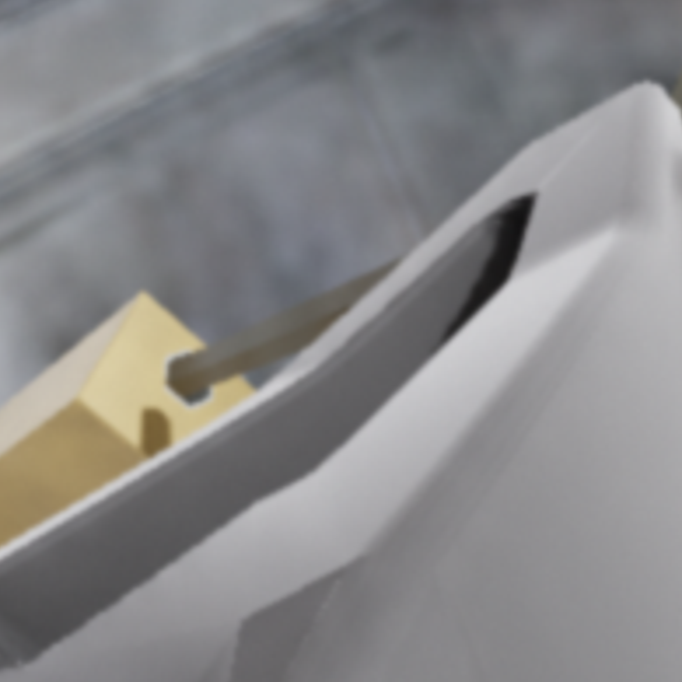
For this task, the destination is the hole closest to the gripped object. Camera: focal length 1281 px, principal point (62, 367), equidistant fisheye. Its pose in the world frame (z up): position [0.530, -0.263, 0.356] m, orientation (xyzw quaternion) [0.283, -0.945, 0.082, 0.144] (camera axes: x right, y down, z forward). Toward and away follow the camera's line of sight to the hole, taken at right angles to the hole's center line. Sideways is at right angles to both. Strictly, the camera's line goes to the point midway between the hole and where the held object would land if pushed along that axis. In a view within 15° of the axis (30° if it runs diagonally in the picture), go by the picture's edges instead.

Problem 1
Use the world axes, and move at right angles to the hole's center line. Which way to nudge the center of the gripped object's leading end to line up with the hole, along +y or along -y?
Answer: -y
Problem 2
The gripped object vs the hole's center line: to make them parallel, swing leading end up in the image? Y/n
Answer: No
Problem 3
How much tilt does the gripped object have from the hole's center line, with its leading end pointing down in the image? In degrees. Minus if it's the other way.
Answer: -5.7
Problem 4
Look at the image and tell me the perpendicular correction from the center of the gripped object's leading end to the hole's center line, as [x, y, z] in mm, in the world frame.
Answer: [-4.2, -6.5, -2.9]
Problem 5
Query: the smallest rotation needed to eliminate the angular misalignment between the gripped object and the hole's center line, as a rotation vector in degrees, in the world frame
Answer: [15, -1, 0]
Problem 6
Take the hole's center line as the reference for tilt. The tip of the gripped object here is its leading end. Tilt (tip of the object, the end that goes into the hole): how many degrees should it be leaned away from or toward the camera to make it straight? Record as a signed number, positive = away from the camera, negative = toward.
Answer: -14.1°
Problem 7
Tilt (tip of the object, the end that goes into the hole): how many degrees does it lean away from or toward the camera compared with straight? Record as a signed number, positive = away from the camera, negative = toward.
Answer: 14.1°
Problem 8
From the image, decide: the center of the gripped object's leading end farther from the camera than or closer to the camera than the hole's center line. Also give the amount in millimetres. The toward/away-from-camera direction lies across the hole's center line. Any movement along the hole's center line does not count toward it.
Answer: 8 mm closer
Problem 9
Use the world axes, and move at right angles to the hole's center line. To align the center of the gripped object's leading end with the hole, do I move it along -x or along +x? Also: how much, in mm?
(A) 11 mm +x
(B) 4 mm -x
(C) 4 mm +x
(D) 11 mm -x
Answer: B
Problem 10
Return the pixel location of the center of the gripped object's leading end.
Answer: (182, 377)
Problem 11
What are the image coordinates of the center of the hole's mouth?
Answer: (189, 379)
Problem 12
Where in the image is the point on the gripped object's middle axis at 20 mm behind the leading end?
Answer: (263, 342)
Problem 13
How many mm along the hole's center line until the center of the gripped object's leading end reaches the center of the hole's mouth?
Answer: 8 mm
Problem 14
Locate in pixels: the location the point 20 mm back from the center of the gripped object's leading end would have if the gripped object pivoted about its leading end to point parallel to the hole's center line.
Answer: (280, 309)
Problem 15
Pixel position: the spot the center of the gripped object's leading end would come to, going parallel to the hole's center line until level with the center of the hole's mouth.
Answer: (149, 400)
